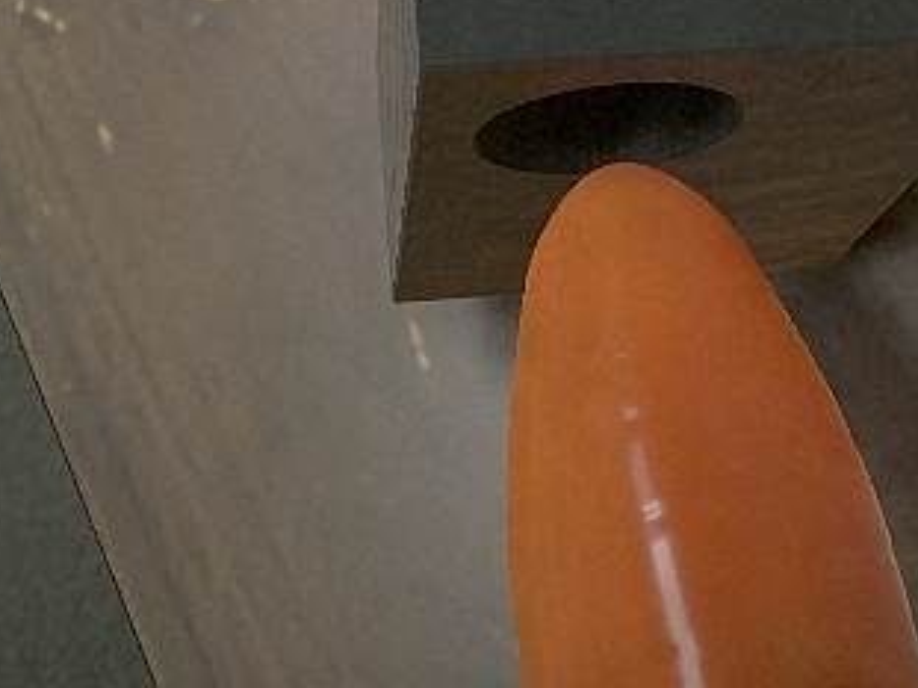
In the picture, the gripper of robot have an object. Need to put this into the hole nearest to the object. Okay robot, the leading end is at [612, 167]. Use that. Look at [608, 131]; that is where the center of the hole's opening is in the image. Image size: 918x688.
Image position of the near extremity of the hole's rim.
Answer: [603, 85]
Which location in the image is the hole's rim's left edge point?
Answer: [470, 147]
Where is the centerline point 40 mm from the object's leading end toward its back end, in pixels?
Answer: [694, 543]
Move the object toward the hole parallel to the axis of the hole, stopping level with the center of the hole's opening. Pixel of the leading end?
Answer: [606, 117]
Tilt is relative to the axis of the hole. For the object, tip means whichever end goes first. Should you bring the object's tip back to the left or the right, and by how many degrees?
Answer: The right, 5°
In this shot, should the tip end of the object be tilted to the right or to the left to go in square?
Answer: It should be tilted to the right.
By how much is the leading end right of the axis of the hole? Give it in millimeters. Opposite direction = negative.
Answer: -0.1
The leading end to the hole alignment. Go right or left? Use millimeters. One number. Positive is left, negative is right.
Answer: -0.1
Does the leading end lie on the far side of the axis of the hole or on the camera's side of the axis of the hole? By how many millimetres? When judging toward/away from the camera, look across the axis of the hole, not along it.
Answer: camera's side, 4.8 mm
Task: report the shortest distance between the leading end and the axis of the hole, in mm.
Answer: 4.8 mm
